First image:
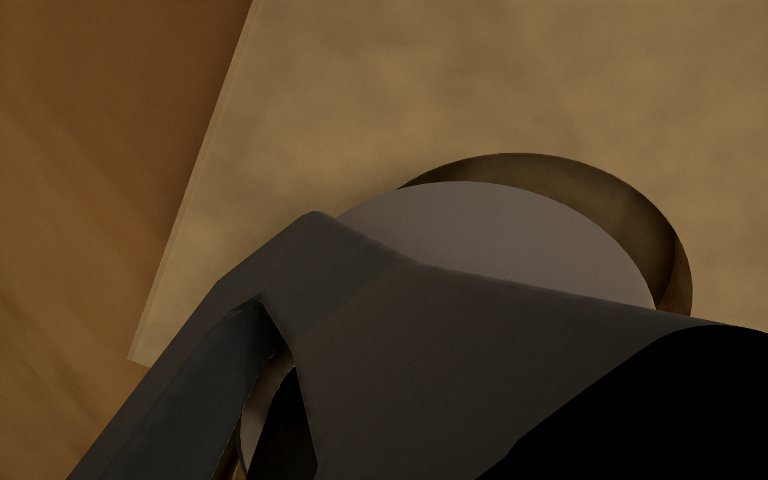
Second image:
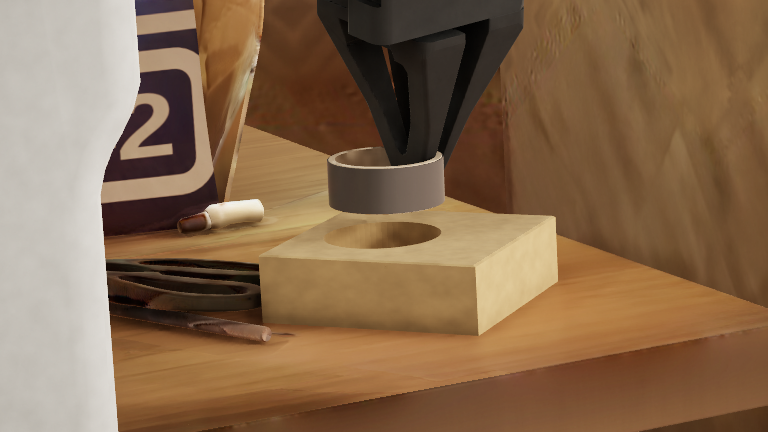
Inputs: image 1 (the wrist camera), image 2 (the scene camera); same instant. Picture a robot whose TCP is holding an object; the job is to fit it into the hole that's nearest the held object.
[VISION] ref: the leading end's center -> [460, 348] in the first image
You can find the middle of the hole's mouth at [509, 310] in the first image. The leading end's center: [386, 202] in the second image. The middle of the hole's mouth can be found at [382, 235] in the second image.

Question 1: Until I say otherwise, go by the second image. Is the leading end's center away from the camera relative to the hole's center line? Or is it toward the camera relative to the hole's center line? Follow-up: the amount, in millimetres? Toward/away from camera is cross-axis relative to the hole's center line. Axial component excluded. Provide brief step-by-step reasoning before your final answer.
The second image: leading end at [386, 202], hole at [382, 235]
The first image: leading end at [460, 348], hole at [509, 310]
Let g be the gap along the axis, d the offset away from the second image's camera, and s the offset to the right in the second image
s ≈ 2.4 mm
In the second image it looks 12.2 mm out along the axis: 0.97 g + 0.22 d = 12.2
In the first image it looks -6.0 mm across the axis (right is positive): -0.99 d + 0.11 s = -6.0
Solving: g = 11.1 mm, d = 6.3 mm
Answer: away, 6.3 mm
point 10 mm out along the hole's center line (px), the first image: [512, 361]
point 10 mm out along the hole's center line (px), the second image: [380, 209]
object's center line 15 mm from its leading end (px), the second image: [385, 164]
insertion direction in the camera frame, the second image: [0.05, 0.97, 0.22]
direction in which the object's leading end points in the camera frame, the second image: [0.04, 0.98, 0.21]
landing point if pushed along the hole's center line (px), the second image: [388, 231]
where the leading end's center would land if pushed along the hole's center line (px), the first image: [462, 292]
